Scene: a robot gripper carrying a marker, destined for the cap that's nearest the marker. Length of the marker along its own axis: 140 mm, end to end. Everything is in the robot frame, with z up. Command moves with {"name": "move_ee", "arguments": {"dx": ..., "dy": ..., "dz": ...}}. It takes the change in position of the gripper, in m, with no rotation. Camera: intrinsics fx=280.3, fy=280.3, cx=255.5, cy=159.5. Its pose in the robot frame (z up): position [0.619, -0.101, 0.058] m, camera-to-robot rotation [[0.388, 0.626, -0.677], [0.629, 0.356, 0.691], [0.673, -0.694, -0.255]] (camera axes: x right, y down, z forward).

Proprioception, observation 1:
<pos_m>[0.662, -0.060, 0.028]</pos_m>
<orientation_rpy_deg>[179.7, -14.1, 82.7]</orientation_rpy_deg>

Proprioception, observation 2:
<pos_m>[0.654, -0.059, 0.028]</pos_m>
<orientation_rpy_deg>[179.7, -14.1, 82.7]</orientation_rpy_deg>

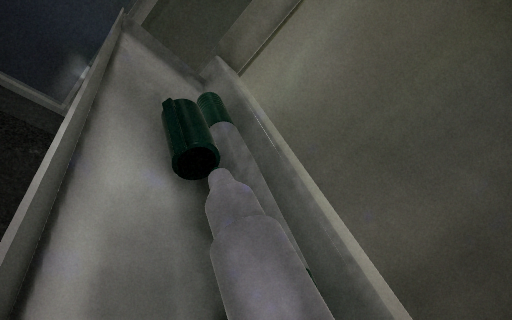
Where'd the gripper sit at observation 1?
[0.662, -0.060, 0.028]
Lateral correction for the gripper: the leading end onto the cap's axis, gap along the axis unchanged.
{"name": "move_ee", "arguments": {"dx": 0.000, "dy": 0.002, "dz": -0.008}}
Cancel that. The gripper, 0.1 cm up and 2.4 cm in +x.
{"name": "move_ee", "arguments": {"dx": 0.024, "dy": 0.000, "dz": 0.001}}
